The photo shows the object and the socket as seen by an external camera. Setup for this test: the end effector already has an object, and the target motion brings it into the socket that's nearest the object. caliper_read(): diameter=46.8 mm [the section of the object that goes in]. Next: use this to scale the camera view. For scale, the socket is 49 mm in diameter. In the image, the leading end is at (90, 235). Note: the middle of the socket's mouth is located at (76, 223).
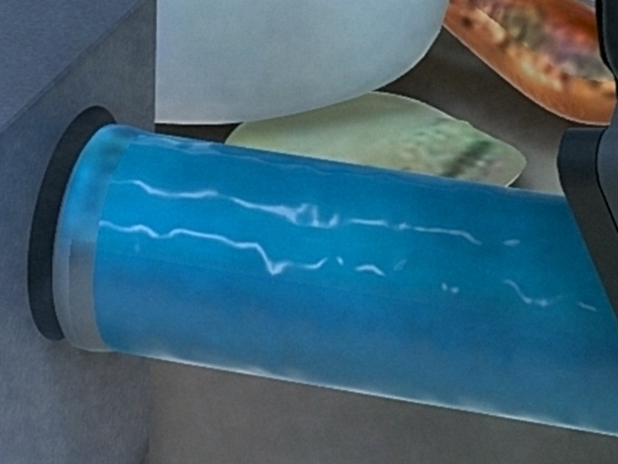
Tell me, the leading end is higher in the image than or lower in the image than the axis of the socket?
lower
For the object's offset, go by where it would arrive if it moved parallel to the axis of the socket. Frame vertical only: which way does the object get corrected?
Toward the top
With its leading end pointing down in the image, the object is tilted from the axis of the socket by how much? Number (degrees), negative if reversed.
2
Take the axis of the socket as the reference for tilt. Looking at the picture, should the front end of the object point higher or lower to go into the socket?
higher
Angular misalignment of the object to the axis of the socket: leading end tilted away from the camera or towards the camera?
towards
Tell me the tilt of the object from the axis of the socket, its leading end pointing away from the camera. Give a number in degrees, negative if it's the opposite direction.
-2
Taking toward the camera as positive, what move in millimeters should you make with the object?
1.1 mm
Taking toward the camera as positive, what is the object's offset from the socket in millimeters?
-1.1 mm
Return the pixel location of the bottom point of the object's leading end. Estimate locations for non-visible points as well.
(71, 346)
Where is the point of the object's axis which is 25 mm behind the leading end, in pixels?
(204, 253)
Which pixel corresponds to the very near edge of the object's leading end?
(52, 227)
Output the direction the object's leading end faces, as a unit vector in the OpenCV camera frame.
[-0.94, -0.15, 0.32]
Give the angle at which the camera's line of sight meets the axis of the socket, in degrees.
69
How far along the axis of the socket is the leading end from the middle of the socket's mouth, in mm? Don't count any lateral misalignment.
2.9 mm
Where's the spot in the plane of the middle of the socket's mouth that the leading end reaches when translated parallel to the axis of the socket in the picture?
(76, 232)
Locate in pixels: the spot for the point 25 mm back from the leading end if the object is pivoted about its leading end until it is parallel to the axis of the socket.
(202, 258)
